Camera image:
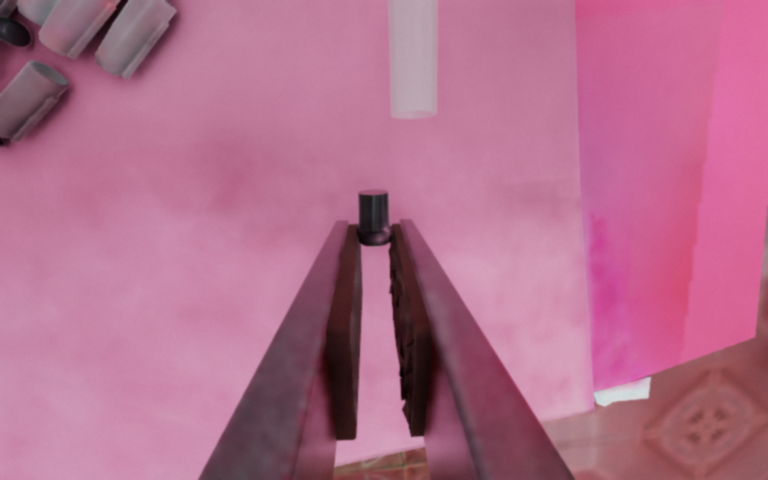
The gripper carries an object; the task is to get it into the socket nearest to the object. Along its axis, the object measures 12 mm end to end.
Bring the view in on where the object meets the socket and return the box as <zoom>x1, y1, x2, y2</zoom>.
<zoom>220, 70, 430, 280</zoom>
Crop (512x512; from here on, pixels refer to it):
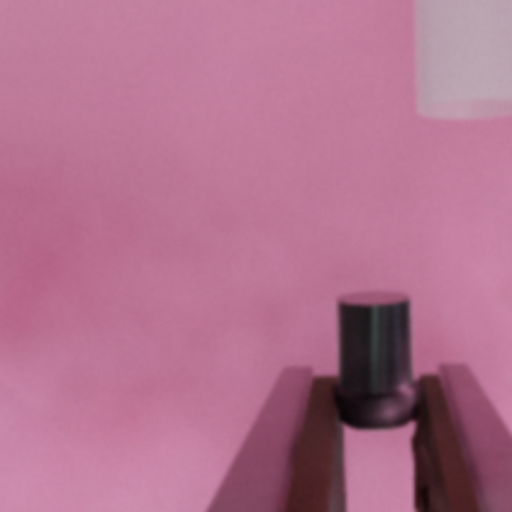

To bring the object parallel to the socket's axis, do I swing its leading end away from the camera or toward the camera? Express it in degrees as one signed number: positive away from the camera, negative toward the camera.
6

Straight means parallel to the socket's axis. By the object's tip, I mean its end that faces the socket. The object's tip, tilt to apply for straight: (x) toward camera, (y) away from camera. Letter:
y

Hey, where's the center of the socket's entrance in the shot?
(472, 109)

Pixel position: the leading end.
(373, 297)

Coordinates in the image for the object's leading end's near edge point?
(371, 305)

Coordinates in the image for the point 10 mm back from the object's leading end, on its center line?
(376, 399)

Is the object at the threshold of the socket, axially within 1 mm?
No

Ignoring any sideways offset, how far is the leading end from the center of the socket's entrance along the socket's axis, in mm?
15.8 mm

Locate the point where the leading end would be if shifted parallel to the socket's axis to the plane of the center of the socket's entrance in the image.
(365, 116)

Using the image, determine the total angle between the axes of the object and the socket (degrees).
6°
